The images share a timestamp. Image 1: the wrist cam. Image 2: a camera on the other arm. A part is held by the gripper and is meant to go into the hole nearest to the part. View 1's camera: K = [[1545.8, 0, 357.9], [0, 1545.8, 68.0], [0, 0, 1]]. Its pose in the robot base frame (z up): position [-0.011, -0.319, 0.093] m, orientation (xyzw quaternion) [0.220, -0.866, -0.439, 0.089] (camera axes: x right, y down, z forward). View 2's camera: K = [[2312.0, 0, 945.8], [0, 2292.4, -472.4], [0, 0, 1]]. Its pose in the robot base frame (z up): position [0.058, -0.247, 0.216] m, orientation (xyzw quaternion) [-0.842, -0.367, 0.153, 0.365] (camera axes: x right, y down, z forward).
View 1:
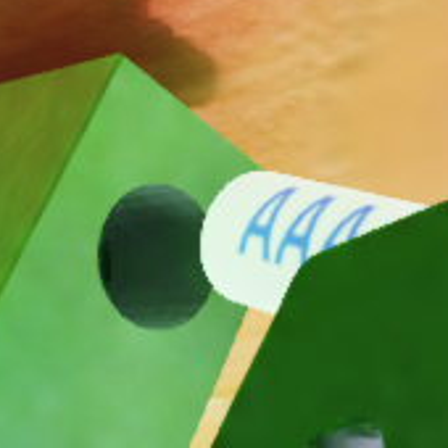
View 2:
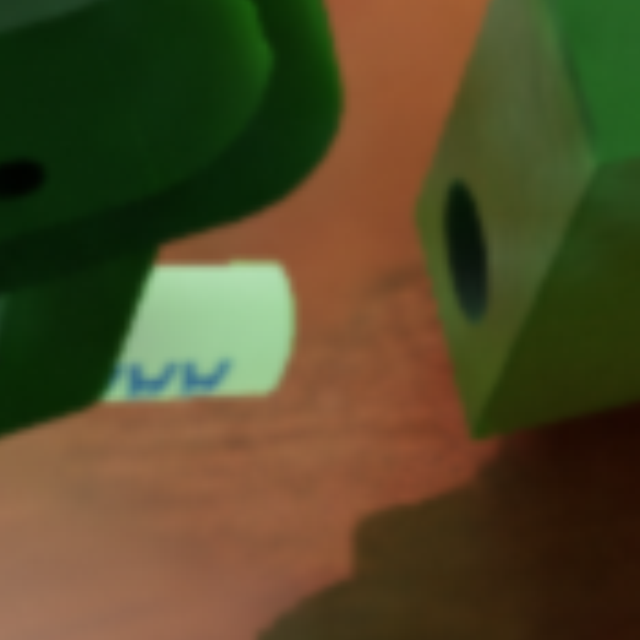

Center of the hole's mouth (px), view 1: (159, 256)
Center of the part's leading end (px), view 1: (252, 236)
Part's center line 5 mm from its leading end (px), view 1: (292, 247)
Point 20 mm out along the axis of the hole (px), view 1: (312, 242)
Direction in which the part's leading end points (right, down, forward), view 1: [-0.65, -0.08, 0.76]
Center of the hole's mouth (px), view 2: (465, 251)
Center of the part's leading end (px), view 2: (274, 327)
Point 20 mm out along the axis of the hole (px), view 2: (236, 298)
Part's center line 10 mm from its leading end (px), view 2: (155, 332)
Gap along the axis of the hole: 17.8 mm
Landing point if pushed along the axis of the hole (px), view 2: (480, 283)
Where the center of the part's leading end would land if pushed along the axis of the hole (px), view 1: (118, 249)
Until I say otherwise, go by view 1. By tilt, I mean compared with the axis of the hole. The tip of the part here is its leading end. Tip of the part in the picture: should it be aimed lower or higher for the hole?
lower
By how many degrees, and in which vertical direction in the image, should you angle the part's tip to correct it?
13° down
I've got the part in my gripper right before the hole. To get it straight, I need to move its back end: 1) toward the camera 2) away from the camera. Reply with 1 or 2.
2
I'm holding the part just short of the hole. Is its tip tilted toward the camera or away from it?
Away from the camera.
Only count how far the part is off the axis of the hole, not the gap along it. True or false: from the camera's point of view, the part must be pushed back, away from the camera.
True
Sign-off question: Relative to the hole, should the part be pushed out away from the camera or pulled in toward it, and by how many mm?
Out away from the camera, 4.2 mm
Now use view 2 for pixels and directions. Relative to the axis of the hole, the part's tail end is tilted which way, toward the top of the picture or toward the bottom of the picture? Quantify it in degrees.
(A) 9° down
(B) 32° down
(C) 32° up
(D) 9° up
D
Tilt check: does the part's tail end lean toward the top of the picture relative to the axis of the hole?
Yes
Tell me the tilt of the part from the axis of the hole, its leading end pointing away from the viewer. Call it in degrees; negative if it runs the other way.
+10
